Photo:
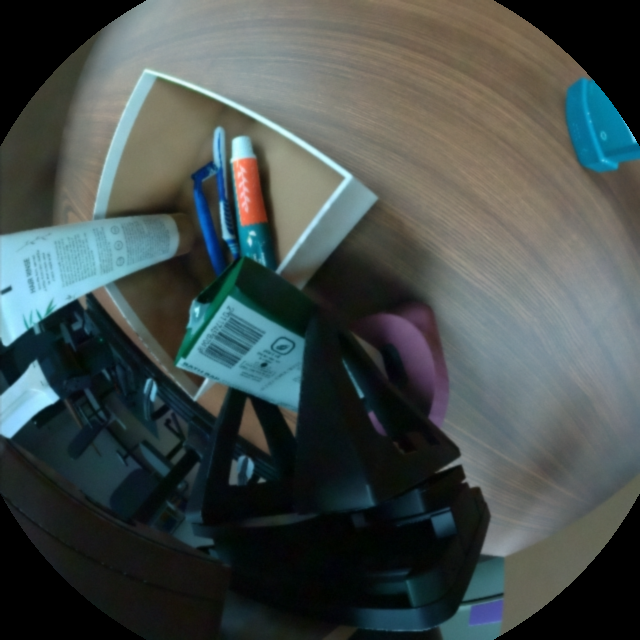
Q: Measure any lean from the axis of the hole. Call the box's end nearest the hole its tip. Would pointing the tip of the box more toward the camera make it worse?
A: No

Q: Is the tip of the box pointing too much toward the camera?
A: No

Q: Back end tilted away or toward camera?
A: toward

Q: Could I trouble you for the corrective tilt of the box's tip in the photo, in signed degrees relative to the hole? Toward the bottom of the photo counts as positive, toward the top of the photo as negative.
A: -4.0°

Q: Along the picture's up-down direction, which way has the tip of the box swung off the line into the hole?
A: Downward

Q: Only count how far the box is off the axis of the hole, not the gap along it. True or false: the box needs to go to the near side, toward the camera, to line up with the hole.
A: True

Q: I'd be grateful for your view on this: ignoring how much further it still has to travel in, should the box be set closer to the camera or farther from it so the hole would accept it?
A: closer

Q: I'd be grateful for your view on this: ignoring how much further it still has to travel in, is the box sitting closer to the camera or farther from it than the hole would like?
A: farther
